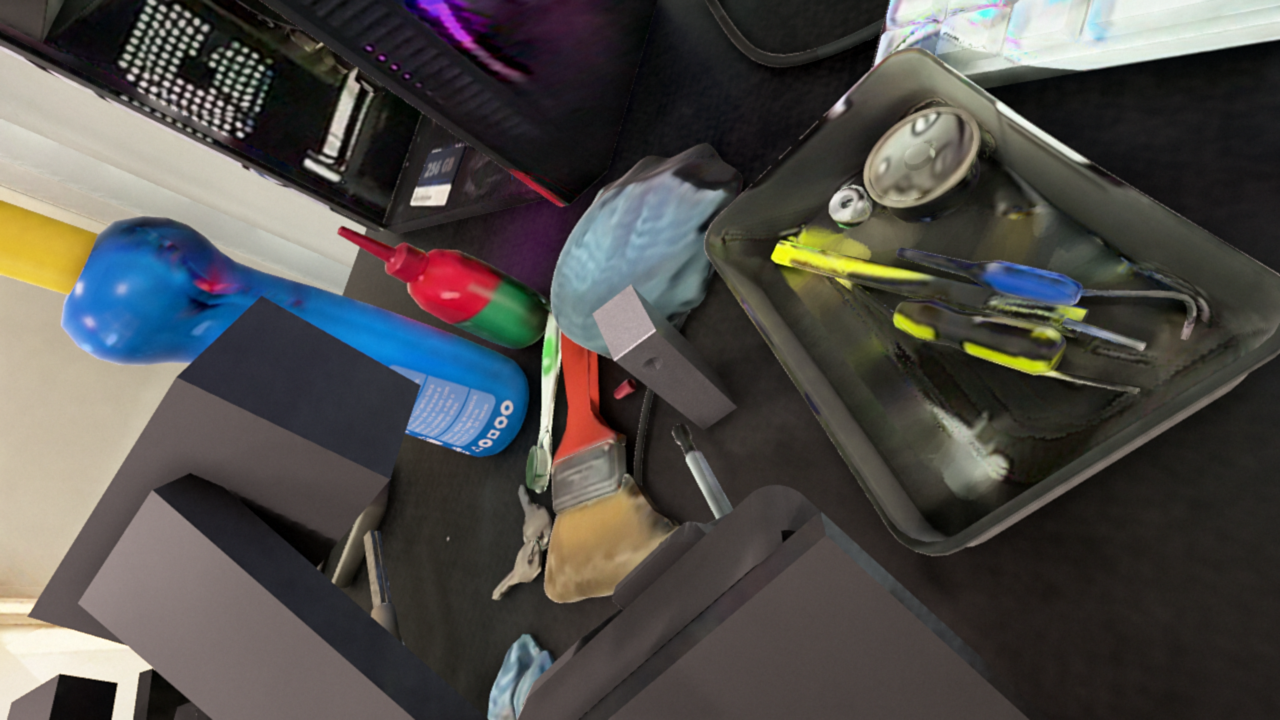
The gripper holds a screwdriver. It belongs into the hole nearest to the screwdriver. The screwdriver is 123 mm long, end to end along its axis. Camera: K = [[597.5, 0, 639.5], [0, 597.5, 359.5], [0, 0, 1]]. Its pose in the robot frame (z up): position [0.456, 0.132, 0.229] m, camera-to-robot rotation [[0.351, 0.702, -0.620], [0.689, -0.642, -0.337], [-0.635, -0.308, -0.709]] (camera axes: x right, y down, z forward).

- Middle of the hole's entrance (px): [652, 364]
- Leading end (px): [679, 428]
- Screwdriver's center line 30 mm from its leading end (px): [711, 489]
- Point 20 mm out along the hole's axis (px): [672, 404]
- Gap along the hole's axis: 25.0 mm
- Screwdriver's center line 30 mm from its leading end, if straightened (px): [713, 497]
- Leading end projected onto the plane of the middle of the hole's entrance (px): [654, 379]

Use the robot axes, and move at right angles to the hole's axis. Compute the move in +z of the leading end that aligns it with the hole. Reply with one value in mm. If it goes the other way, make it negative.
7.6

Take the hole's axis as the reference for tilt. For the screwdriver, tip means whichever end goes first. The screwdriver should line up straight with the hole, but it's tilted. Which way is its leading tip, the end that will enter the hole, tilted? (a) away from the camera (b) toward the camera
a

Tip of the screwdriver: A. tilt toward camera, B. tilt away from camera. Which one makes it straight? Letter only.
A

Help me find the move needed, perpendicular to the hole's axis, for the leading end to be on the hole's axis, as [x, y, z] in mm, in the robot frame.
[0.0, 5.5, 7.6]

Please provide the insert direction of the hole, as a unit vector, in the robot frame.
[-1.00, 0.00, 0.00]

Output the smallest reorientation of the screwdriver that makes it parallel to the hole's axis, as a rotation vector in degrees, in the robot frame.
[0, 9, -6]

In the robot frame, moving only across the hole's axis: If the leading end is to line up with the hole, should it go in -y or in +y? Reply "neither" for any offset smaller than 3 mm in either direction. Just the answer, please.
+y

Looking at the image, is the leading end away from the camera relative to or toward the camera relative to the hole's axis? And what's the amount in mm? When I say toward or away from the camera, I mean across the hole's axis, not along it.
Away, 9.2 mm

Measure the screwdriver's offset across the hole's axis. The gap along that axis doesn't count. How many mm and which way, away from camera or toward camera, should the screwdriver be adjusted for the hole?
9.2 mm toward the camera.
